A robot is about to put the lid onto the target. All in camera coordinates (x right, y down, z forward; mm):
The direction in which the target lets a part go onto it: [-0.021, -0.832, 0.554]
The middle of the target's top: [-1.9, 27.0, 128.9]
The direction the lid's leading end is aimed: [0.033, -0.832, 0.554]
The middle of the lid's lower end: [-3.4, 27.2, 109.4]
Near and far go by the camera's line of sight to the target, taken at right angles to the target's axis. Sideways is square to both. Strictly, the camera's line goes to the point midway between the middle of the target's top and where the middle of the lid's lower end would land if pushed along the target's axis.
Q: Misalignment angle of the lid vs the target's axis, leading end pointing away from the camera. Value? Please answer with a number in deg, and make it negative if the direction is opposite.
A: 0

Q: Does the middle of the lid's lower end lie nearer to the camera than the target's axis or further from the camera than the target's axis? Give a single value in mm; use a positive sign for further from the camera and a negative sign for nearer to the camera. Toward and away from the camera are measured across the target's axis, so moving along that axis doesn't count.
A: -16.1

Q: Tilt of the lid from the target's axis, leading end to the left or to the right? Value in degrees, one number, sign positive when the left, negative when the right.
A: -3

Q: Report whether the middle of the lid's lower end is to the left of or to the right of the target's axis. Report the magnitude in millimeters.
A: 2.0 mm left
